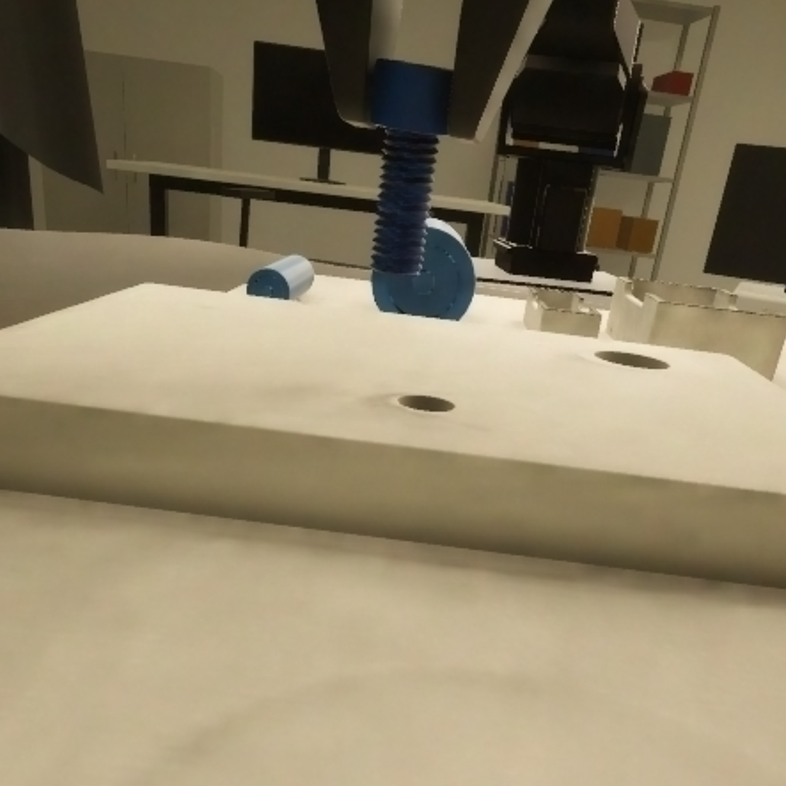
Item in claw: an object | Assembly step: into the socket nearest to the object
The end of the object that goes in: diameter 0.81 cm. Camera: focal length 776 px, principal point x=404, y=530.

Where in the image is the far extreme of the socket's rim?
x=426, y=395
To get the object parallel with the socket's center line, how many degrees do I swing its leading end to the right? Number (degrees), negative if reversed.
1.4
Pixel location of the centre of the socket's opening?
x=426, y=402
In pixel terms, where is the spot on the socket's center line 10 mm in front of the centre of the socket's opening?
x=434, y=338
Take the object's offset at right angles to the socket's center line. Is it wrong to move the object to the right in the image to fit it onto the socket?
No
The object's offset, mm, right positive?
-7 mm
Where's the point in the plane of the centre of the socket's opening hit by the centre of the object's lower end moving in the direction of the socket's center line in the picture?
x=384, y=384
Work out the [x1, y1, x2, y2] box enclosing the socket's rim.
[398, 394, 454, 411]
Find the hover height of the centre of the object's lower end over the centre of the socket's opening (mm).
18
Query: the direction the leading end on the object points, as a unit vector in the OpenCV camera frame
[-0.13, 0.84, 0.52]
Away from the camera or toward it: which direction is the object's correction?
Toward the camera.
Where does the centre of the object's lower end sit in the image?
x=395, y=270
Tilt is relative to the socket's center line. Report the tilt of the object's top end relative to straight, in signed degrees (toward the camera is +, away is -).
+6.9°
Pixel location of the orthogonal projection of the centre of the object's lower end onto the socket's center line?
x=441, y=282
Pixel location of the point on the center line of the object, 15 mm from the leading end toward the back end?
x=408, y=166
